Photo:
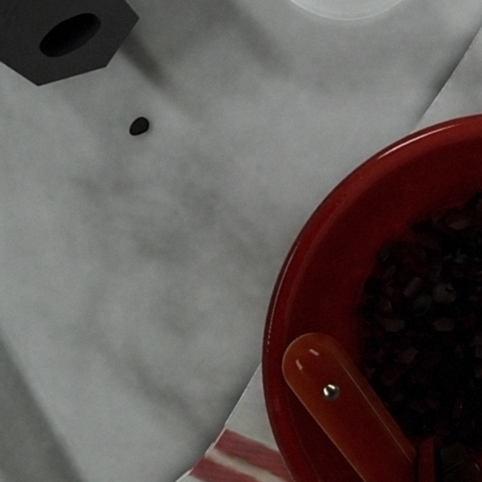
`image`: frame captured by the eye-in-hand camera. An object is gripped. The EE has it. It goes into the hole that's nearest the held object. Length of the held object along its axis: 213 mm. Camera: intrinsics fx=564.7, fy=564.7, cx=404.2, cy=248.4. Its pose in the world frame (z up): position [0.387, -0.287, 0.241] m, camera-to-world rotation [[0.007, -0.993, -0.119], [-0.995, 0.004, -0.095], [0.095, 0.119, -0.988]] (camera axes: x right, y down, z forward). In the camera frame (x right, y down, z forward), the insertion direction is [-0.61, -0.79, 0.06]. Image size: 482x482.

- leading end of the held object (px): (295, 339)
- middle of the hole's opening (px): (70, 35)
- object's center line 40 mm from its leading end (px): (380, 452)
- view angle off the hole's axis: 53.7°
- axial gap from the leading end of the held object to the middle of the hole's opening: 109 mm
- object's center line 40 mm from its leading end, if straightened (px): (384, 457)
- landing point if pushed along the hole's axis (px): (69, 36)
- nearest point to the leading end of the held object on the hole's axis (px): (297, 338)
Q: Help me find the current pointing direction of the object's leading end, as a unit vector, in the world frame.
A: [0.81, 0.58, -0.06]
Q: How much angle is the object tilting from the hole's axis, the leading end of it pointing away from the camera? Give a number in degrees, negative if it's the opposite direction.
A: -9.3
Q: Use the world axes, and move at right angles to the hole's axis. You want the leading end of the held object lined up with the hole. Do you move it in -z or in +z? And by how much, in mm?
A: 0 mm
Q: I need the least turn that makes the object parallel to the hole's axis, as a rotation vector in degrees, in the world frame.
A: [-5, 7, 2]
